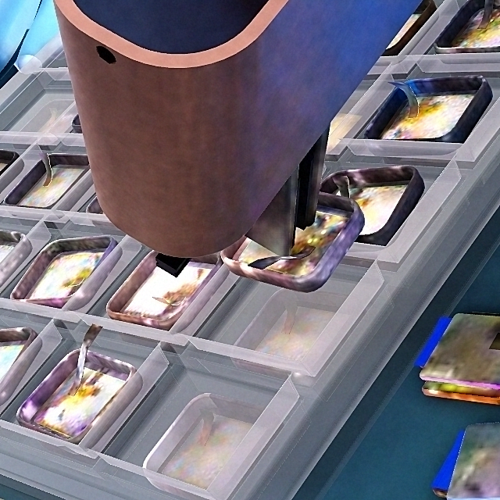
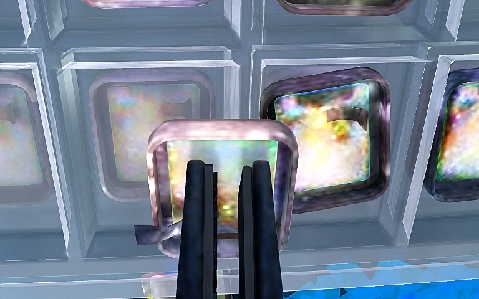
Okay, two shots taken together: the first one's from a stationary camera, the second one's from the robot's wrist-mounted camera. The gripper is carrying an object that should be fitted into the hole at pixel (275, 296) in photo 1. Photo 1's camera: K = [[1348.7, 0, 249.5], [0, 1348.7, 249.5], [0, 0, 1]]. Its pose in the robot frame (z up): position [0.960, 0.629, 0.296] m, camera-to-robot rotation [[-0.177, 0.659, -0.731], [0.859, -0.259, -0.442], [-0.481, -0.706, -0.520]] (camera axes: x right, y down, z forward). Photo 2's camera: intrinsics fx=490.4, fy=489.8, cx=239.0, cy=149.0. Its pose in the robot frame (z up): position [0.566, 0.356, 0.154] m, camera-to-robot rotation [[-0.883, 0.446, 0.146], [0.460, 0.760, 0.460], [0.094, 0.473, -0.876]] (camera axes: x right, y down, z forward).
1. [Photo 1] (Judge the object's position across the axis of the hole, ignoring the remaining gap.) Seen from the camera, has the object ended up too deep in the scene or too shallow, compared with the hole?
Too deep
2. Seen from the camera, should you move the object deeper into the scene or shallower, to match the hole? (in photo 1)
Shallower
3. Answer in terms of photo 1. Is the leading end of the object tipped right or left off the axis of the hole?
Left
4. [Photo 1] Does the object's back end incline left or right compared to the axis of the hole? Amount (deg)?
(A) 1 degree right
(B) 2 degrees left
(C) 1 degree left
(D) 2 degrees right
D
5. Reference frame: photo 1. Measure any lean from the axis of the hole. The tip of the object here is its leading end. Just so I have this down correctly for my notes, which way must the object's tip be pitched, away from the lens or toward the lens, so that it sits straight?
Toward
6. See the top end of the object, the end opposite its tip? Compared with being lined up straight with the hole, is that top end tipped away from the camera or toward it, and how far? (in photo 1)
Toward the camera, 9 degrees.
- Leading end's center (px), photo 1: (297, 245)
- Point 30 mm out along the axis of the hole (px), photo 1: (234, 237)
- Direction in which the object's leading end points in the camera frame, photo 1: [0.41, 0.65, 0.64]
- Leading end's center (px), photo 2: (222, 182)
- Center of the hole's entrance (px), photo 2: (155, 171)
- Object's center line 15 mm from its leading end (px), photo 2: (222, 218)
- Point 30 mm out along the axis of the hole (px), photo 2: (148, 234)
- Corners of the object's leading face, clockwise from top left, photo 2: (148, 116), (296, 116), (282, 236), (160, 237)
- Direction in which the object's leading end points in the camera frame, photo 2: [-0.04, -0.60, 0.80]
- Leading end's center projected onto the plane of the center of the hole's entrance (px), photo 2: (220, 170)
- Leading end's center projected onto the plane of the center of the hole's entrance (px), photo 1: (305, 258)
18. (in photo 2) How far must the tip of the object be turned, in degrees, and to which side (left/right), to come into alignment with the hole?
3 degrees, left
